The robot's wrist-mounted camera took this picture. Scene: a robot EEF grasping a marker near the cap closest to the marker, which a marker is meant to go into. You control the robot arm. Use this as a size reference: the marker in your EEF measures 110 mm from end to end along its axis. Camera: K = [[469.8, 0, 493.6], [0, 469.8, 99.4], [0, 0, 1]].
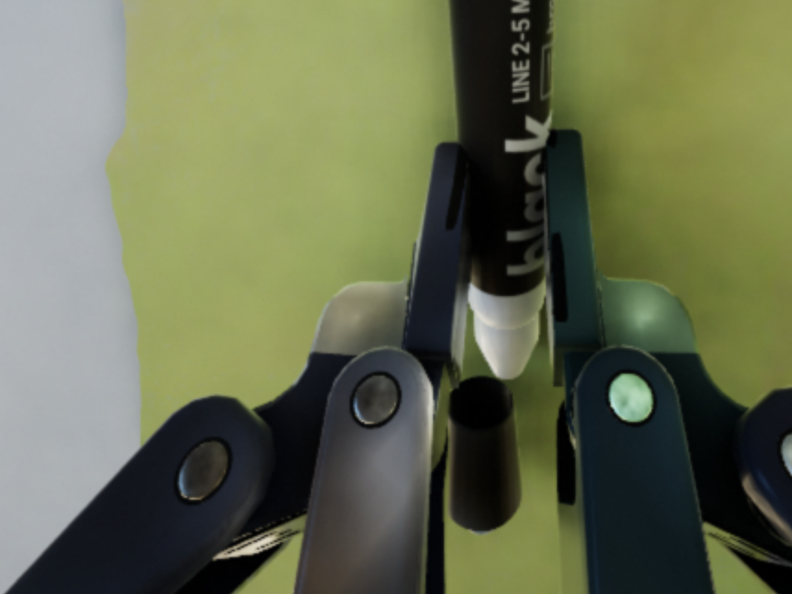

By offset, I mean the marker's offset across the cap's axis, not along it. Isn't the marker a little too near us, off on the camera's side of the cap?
No

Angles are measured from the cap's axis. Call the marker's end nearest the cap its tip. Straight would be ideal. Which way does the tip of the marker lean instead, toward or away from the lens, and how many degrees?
Away from the lens, 11°

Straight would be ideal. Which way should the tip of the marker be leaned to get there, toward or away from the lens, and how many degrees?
Toward the lens, 11°

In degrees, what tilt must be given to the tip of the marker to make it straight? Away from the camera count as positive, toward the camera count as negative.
-11°

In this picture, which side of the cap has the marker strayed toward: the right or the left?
It has strayed toward the right.

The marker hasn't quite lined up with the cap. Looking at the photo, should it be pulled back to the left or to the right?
It should be pulled back to the left.

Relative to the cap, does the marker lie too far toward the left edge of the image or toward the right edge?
It lies too far toward the right edge.
